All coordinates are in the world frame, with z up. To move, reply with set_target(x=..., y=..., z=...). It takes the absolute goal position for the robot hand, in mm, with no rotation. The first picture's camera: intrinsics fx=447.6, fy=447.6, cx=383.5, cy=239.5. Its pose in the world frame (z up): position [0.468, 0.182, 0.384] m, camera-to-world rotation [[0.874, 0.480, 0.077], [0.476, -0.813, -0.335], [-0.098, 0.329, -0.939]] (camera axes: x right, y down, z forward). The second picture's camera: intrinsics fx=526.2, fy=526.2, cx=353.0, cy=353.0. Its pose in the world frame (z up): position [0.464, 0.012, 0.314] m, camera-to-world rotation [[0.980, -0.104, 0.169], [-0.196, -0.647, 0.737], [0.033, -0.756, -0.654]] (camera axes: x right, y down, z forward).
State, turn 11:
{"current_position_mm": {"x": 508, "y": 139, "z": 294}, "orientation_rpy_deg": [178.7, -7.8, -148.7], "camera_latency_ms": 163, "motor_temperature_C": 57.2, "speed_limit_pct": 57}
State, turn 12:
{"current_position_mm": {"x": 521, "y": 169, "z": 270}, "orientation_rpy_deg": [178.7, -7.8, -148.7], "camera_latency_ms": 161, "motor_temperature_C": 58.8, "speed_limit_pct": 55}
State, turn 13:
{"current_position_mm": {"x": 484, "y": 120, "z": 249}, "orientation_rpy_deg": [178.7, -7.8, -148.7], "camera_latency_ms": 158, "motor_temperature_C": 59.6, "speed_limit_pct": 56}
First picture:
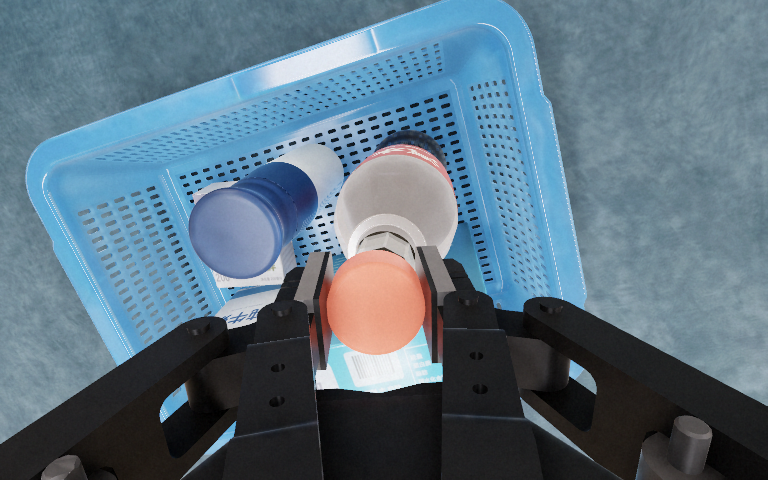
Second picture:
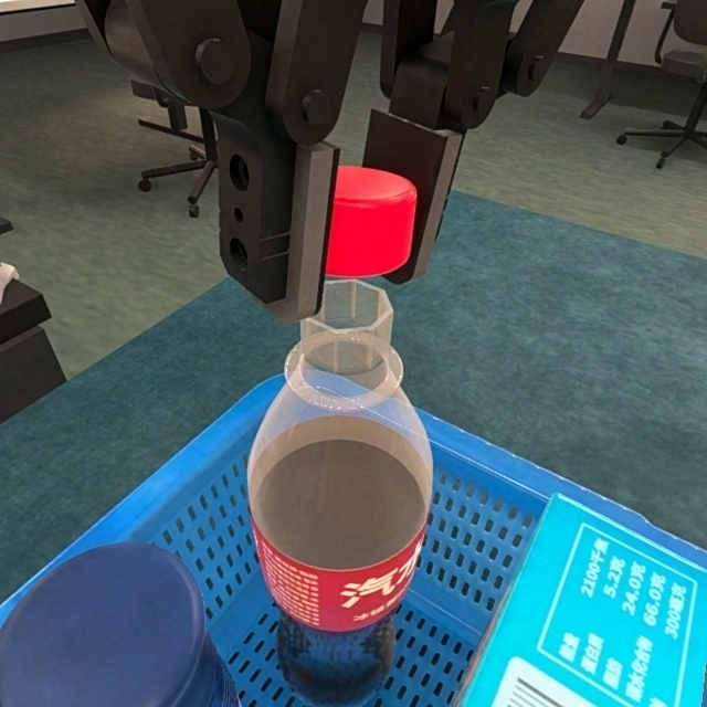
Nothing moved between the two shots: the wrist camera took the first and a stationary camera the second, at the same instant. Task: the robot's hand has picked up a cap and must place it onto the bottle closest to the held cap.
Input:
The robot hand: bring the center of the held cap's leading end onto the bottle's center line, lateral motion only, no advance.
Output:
set_target(x=484, y=120, z=249)
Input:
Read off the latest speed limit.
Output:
56%
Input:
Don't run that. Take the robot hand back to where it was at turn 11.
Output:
set_target(x=508, y=139, z=294)
